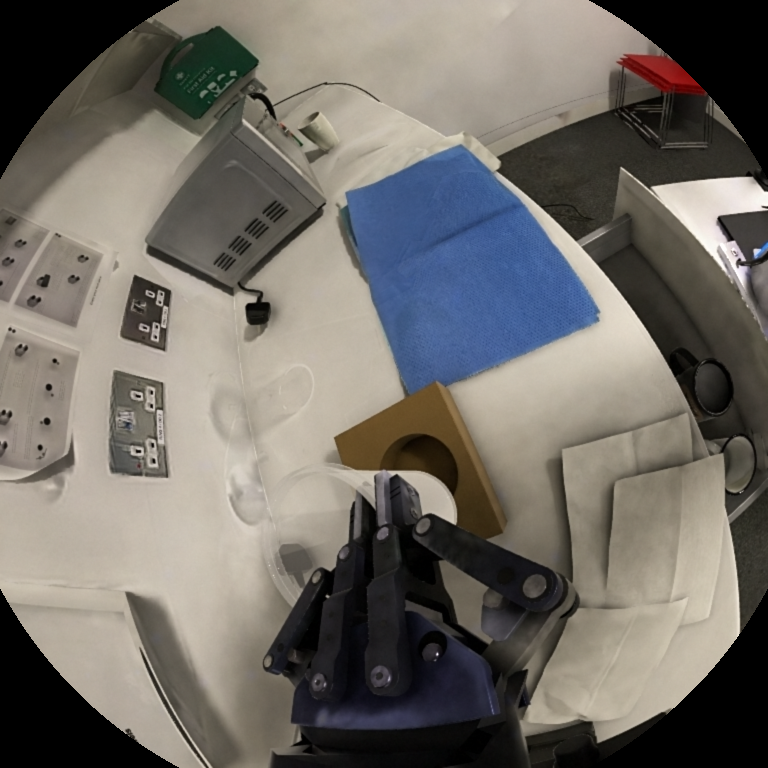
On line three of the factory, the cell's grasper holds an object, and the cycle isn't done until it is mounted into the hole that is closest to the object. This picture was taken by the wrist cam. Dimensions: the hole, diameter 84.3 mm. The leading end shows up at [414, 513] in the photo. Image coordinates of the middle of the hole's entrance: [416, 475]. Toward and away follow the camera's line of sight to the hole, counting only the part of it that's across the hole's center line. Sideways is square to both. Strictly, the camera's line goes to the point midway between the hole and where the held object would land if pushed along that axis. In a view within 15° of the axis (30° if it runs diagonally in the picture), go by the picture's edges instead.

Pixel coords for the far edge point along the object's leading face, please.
[377, 523]

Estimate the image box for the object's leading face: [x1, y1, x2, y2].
[375, 470, 457, 554]

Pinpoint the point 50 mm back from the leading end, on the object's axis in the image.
[388, 526]

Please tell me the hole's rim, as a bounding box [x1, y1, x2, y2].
[379, 433, 458, 516]

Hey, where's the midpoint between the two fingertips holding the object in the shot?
[383, 488]

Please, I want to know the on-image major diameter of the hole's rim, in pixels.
84 px

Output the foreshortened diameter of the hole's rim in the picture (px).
78 px

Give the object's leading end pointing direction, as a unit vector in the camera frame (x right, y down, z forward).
[0.47, 0.20, 0.86]

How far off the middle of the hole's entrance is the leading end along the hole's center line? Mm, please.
Hard to tell at this size: roughly 12 to 43 mm. A closer look would settle it.

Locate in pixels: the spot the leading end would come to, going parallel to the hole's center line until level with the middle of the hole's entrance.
[425, 508]
